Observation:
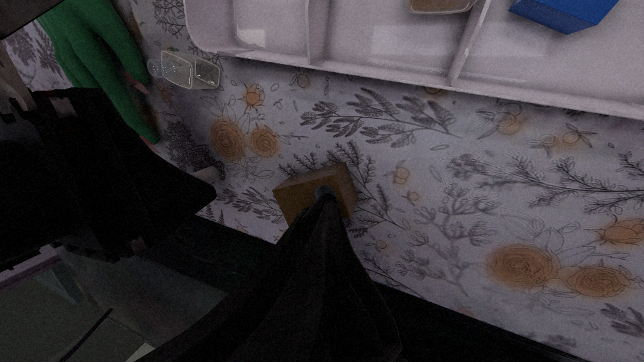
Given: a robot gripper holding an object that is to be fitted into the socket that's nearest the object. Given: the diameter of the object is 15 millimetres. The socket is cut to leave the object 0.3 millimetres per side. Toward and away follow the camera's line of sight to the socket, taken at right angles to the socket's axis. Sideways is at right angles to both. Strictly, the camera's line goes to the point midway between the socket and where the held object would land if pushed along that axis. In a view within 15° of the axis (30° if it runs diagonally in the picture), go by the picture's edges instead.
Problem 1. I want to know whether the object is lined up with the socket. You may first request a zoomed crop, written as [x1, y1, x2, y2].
[270, 160, 370, 260]
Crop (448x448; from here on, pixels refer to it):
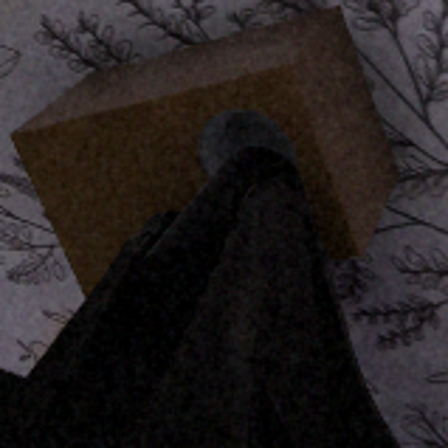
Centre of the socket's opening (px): (246,157)
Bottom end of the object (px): (260,189)
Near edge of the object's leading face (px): (285,156)
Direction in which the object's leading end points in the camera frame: [0.30, -0.31, 0.90]
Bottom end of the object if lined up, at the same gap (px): (244,159)
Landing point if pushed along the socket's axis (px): (261,186)

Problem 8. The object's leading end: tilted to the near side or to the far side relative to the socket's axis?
Far side

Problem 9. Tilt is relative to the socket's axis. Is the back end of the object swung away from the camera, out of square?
No

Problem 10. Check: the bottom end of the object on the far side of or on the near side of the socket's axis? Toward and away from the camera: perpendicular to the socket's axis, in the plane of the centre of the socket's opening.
Far side

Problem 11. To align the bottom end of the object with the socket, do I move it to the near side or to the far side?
Near side
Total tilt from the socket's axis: 6 degrees
